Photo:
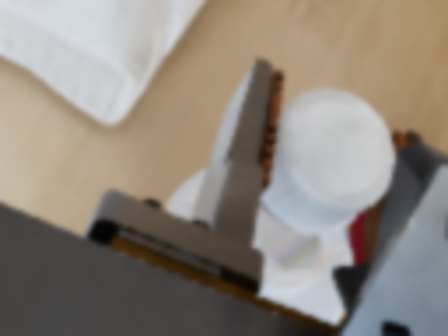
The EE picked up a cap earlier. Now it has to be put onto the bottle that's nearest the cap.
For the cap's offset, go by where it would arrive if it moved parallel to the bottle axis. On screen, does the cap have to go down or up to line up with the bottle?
Down
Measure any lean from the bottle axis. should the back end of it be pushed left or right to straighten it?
left
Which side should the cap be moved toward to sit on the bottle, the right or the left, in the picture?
right
